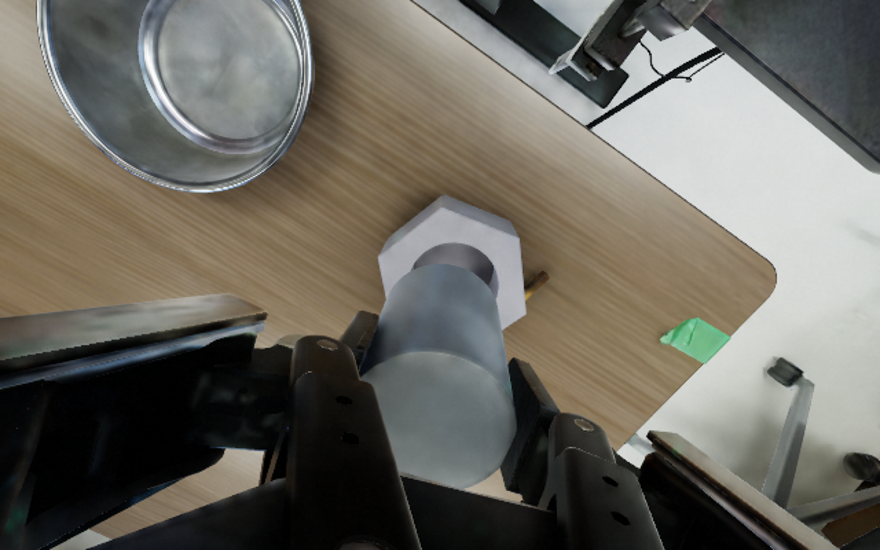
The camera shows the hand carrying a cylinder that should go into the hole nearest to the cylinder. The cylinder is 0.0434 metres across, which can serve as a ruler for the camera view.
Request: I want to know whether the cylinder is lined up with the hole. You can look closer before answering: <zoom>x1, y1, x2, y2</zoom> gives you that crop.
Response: <zoom>270, 150, 670, 550</zoom>
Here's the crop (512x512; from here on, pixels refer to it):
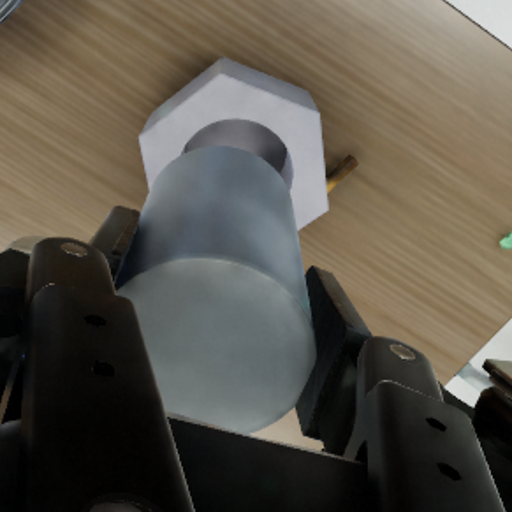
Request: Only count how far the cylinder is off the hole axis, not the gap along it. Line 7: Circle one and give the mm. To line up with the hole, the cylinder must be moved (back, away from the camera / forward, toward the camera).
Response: Back, away from the camera, 11.7 mm
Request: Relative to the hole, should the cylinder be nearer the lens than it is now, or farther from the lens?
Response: Farther
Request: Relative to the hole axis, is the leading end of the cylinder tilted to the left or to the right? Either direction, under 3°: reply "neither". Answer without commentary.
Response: neither
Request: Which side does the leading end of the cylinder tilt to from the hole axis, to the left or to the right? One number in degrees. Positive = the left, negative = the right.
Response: -1
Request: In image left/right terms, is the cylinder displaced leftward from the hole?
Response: Yes
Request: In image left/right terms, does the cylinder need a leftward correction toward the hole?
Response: No
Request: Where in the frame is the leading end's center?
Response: (219, 214)
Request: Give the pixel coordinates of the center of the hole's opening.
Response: (235, 174)
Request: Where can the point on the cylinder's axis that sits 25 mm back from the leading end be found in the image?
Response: (214, 258)
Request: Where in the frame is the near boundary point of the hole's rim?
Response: (237, 118)
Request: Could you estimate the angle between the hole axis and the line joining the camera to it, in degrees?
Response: 21
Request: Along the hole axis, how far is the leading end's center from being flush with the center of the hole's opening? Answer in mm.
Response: 64.8 mm
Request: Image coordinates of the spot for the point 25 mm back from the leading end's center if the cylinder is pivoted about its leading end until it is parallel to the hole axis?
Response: (216, 255)
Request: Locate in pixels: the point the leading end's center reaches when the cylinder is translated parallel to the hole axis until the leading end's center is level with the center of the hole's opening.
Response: (224, 147)
